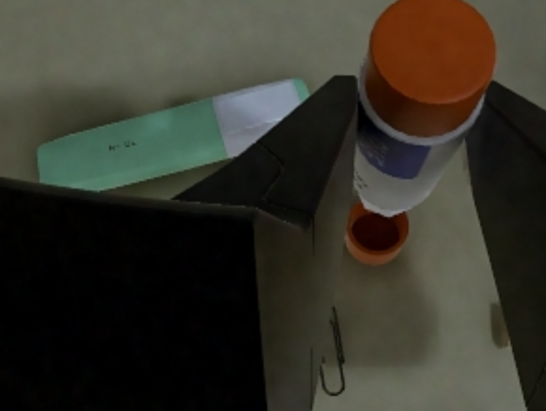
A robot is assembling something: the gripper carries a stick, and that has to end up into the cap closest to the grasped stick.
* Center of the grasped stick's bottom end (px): [388, 185]
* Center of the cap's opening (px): [377, 225]
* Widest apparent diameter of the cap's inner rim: 54 px
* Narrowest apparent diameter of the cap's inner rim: 51 px
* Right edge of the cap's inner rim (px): [404, 224]
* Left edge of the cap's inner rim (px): [350, 225]
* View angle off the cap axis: 15°
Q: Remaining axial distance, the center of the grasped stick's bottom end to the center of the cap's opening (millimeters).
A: Can't tell exactly from nearly end-on: probably 38 to 60 mm. A side view would settle it.
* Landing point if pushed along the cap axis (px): [374, 234]
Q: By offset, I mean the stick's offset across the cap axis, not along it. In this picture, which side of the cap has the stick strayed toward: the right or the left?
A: It has strayed toward the left.
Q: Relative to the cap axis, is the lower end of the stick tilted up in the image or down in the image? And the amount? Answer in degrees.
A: 4° up
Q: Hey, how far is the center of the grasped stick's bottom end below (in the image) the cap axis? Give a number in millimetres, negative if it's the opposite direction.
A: 3.3
